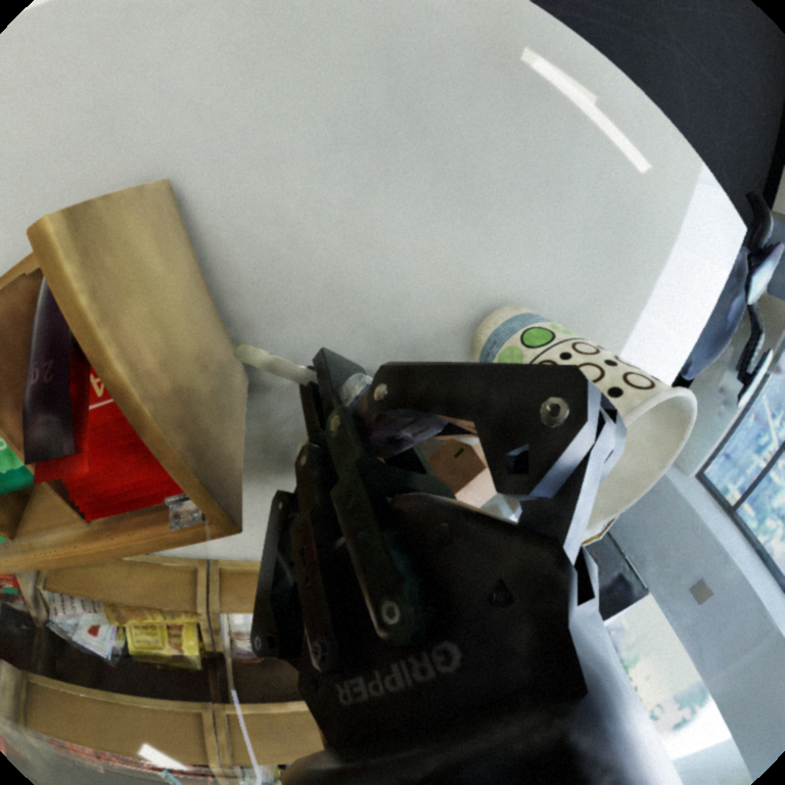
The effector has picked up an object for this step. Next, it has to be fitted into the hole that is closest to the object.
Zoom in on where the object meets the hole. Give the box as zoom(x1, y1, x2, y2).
zoom(430, 380, 540, 490)
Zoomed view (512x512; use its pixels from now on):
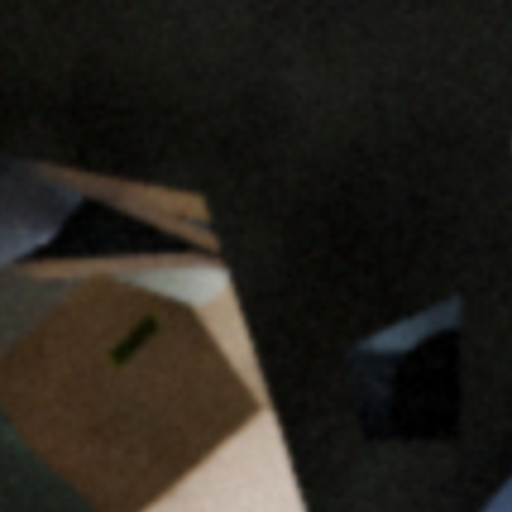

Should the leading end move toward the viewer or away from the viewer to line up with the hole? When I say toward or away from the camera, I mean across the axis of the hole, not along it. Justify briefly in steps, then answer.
Leading end at (220, 287), hole at (134, 340)
Gap along the axis ≈ 1.2 mm
Pushed straight in, it lands at (225, 288)
Its miss has a component of 68.8 px toward the viewer
Scale that way ≈ 7.0 px/mm
Offset = 68.8 / 7.0 = 9.8 mm
Final answer: away
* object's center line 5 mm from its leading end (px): (197, 278)
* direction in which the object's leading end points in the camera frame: [0.71, 0.30, 0.64]
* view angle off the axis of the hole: 31°
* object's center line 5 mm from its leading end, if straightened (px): (201, 279)
